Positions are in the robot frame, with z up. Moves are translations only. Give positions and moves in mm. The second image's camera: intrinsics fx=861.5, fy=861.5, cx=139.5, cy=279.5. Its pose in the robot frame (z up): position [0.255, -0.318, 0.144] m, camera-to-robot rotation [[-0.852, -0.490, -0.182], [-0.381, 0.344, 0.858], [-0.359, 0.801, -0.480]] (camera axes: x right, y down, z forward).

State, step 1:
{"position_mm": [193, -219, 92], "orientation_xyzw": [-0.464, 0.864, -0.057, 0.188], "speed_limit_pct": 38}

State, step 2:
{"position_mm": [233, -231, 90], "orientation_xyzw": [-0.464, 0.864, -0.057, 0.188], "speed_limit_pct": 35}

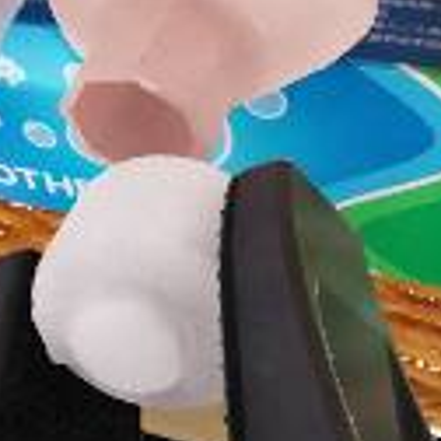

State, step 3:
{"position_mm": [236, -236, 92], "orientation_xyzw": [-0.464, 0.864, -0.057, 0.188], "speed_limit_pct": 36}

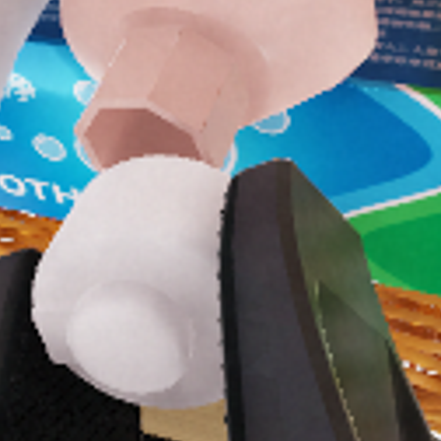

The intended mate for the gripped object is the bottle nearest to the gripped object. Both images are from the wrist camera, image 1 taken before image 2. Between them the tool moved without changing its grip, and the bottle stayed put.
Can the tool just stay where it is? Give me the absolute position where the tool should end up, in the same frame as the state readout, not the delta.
[236, -236, 92]

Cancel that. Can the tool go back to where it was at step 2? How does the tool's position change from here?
[-3, 5, -2]
